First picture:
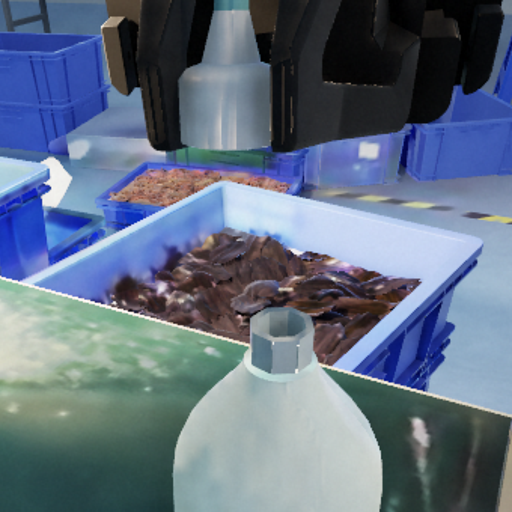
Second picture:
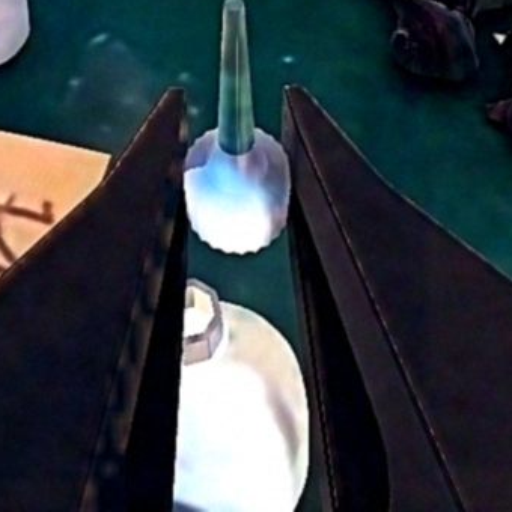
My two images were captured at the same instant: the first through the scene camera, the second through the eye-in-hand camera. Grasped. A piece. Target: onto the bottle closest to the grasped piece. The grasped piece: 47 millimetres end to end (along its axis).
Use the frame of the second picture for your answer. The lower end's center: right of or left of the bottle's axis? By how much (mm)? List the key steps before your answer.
Lower end at (237, 202), bottle at (188, 310)
Gap along the axis ≈ 33.6 mm
Pushed straight on, it lands at (240, 313)
Its miss has a component of 51.4 px right
Scale that way ≈ 5.46 px/mm
Offset = 51.4 / 5.46 = 9.4 mm
Final answer: 9.4 mm right
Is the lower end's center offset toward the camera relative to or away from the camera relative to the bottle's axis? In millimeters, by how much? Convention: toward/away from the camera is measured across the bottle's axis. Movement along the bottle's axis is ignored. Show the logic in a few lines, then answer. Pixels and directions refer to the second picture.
The second picture: lower end at (237, 202), bottle at (188, 310)
The first picture: lower end at (230, 142), bottle at (281, 323)
Let g be the gap along the axis, d the offset away from the second picture's camera, and s the offset to the right in the second picture
s ≈ 9.4 mm
In the second picture it looks 14.0 mm out along the axis: 0.46 g + 0.88 d - 0.06 s = 14.0
In the first picture it looks 28.9 mm out along the axis: 0.84 g - 0.55 d + 0.02 s = 28.9
Solving: g = 33.5 mm, d = -1.0 mm
Final answer: 1.0 mm toward
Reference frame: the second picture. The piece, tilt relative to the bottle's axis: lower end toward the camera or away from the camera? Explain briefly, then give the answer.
If it were straight, the piece would be seen about 34° from end-on
It's seen about 27° from end-on
Its upper end leans 34 - 27 = 7° toward the camera, so its lower end points away from the camera
Final answer: away
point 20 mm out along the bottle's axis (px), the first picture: (285, 225)
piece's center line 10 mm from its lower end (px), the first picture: (231, 73)
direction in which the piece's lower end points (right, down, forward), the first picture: [0.02, 0.87, 0.49]
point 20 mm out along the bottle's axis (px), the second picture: (181, 249)
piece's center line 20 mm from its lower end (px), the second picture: (235, 132)
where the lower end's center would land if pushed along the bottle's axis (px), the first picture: (233, 317)
